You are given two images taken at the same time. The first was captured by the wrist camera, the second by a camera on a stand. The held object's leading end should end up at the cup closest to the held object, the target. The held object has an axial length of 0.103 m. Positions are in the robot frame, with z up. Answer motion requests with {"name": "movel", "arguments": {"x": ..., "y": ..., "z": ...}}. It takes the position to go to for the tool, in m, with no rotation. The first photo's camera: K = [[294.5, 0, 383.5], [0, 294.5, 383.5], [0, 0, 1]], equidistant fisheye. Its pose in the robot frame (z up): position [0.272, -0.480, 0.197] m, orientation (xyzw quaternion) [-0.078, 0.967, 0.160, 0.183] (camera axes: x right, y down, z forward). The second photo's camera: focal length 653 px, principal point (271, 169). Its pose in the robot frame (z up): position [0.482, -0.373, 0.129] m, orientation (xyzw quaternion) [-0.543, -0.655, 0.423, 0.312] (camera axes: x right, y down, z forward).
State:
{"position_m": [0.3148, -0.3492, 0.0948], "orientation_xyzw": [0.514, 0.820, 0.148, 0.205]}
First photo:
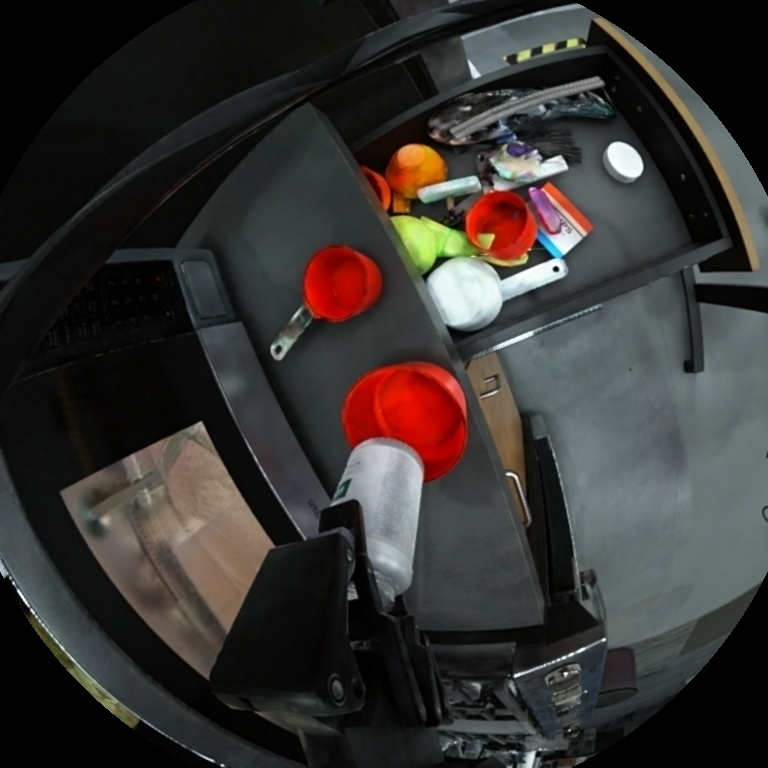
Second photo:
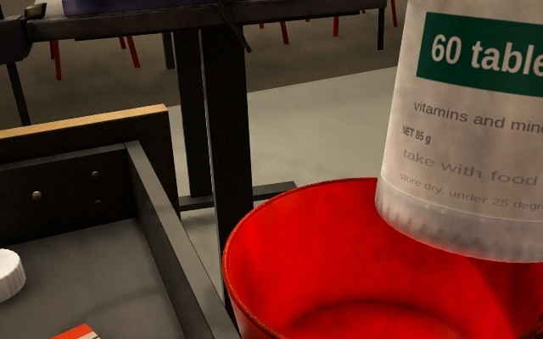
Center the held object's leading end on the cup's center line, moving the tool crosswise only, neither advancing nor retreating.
{"name": "movel", "arguments": {"x": 0.3122, "y": -0.3725, "z": 0.0948}}
